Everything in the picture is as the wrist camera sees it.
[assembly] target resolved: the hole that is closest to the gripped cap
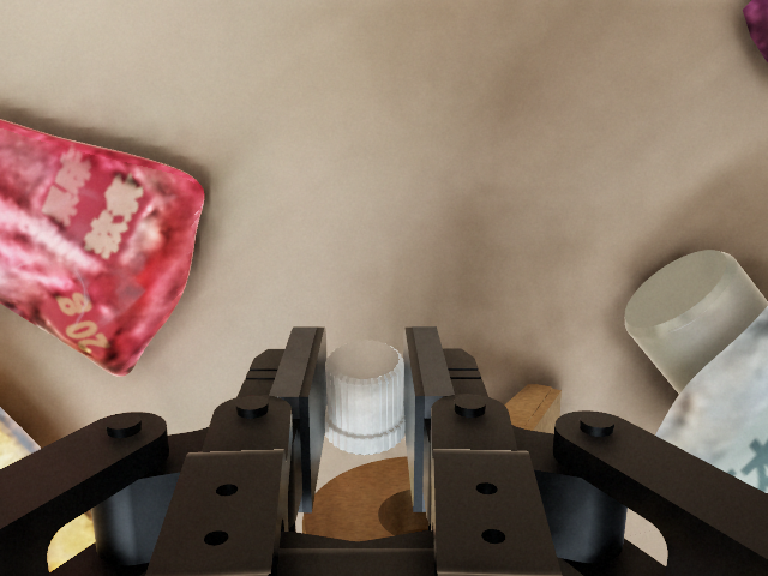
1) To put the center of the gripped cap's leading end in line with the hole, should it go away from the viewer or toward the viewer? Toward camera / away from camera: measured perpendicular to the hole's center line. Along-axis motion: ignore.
Toward
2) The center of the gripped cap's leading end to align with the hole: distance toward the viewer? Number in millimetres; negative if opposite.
2.3
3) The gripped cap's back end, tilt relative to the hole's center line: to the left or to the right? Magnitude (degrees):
1° right
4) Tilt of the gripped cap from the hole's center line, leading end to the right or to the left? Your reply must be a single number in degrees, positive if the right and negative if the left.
-1
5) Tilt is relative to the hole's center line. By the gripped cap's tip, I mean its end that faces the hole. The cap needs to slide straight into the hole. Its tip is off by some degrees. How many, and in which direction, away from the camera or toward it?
14 degrees, away from the camera.
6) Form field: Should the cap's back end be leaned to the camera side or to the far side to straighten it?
The back end should be leaned 14° to the far side.
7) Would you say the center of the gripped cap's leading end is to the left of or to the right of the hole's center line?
Left
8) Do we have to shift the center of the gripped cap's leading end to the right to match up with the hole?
Yes
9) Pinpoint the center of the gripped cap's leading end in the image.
x=365, y=428
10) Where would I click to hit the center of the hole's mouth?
x=428, y=513
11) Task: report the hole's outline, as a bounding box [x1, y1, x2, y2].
[378, 487, 478, 543]
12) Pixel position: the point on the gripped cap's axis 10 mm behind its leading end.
x=365, y=390
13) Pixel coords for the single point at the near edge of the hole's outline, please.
x=430, y=543
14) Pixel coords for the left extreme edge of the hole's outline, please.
x=377, y=513
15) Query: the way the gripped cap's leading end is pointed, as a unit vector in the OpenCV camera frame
[-0.01, 0.88, 0.48]
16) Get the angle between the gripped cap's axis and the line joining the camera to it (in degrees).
51
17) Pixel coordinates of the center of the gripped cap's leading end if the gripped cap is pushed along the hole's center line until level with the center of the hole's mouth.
x=366, y=507
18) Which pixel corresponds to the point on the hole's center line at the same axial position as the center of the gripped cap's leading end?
x=429, y=433
